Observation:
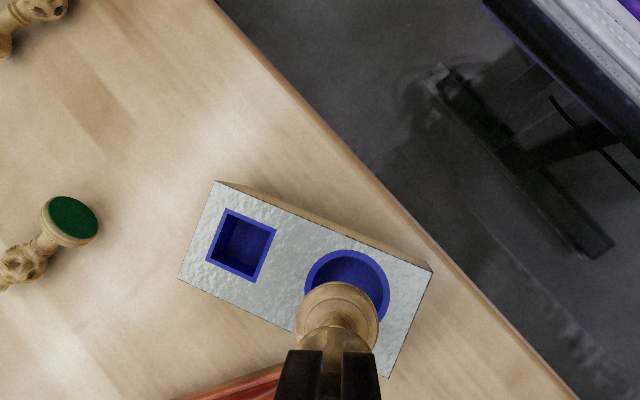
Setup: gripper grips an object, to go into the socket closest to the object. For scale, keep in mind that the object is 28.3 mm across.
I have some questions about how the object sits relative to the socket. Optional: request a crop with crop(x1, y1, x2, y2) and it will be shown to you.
crop(230, 170, 450, 390)
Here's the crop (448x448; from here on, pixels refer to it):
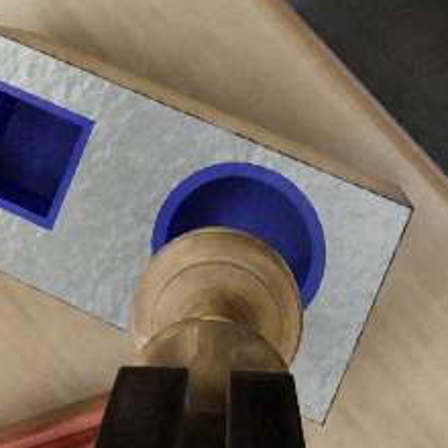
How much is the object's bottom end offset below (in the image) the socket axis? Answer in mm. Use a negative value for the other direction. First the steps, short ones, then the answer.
Leading end at (217, 308), socket at (237, 249)
Gap along the axis ≈ 23.9 mm
Pushed straight in, it lands at (233, 277)
Its miss has a component of 27.5 px down in the image
Scale that way ≈ 5.08 px/mm
Offset = 27.5 / 5.08 = 5.4 mm
Answer: 5.4
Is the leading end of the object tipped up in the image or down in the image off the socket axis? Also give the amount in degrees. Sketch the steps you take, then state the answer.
Leading end at (217, 308)
50 mm back along its center line: (209, 437)
If it were straight, that would be at (159, 420)
The difference has a component of 14.8 px down in the image
At about 8.92 px/mm, that's 14.8 / 8.92 = 1.7 mm
Its back end leans asin(1.7 / 50) = 2° that way, so its leading end points up in the image
Answer: Up, 2°
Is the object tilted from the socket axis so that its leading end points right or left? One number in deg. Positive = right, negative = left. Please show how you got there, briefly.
Leading end at (217, 308)
50 mm back along its center line: (209, 437)
If it were straight, that would be at (159, 420)
The difference has a component of 49.5 px right
At about 8.72 px/mm, that's 49.5 / 8.72 = 5.7 mm
Its back end leans asin(5.7 / 50) = 7° that way, so its leading end points left
Answer: -7
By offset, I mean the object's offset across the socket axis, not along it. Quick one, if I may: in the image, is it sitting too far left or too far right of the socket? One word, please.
left
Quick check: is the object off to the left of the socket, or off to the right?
It's off to the left.
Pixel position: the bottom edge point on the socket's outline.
(237, 324)
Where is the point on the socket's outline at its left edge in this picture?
(164, 247)
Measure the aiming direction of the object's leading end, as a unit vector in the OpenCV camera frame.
[0.06, -0.01, 1.00]
